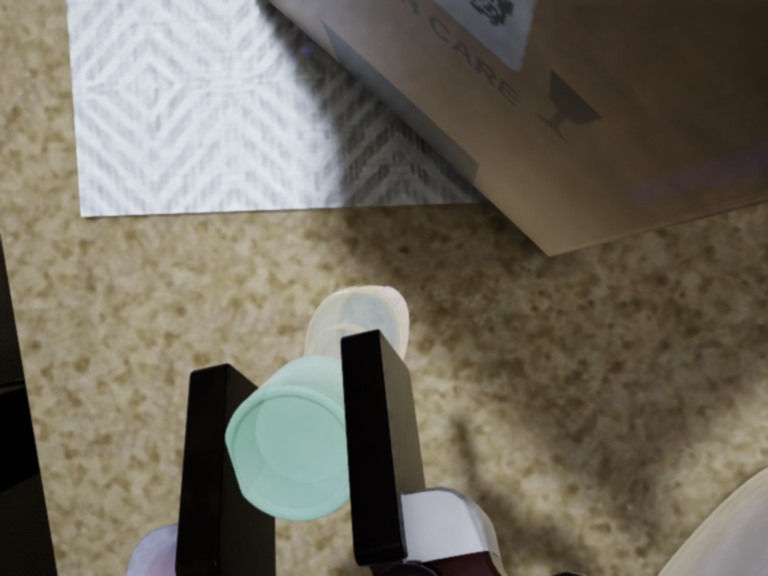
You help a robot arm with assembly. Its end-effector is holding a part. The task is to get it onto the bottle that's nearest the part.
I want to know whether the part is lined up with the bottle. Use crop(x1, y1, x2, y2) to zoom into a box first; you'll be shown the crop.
crop(230, 300, 450, 520)
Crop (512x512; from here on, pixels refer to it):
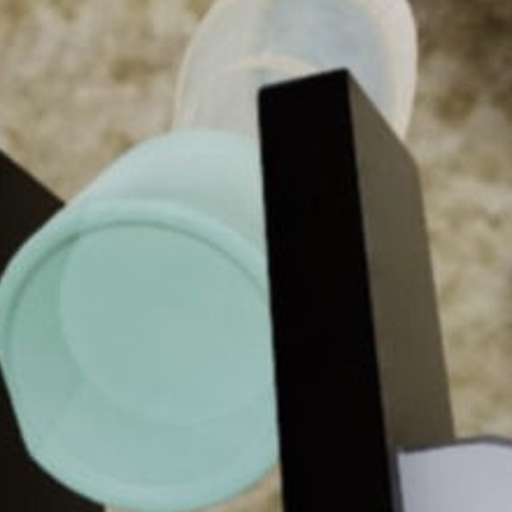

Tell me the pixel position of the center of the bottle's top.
(255, 156)

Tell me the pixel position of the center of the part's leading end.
(210, 260)

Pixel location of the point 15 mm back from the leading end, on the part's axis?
(164, 331)

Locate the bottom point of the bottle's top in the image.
(255, 246)

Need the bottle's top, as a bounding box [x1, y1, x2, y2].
[165, 65, 345, 246]

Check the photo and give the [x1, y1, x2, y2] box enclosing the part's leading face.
[78, 126, 347, 390]

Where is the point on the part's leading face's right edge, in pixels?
(347, 266)

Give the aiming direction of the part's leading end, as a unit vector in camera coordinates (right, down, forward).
[0.13, -0.16, 0.98]

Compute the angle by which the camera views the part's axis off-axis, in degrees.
25°

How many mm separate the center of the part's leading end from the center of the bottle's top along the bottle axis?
Hard to tell from nearly end-on: about 10 to 25 mm. A look from the side would help.

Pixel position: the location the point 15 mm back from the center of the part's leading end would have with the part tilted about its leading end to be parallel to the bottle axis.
(175, 308)

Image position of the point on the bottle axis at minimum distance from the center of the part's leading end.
(215, 200)

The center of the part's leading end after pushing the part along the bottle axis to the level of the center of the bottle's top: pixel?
(250, 206)

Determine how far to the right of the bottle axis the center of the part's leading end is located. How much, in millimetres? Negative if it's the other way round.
-0.5

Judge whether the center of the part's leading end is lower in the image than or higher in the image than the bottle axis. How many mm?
lower, 5.3 mm

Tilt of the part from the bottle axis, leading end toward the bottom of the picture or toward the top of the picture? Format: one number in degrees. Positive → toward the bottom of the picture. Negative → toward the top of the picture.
-7

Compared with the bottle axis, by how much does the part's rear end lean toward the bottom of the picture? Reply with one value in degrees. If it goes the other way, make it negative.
+7

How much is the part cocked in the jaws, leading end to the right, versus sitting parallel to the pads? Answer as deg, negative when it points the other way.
0

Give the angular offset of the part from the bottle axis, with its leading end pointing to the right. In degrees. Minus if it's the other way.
+3

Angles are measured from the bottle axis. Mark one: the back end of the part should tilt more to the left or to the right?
right
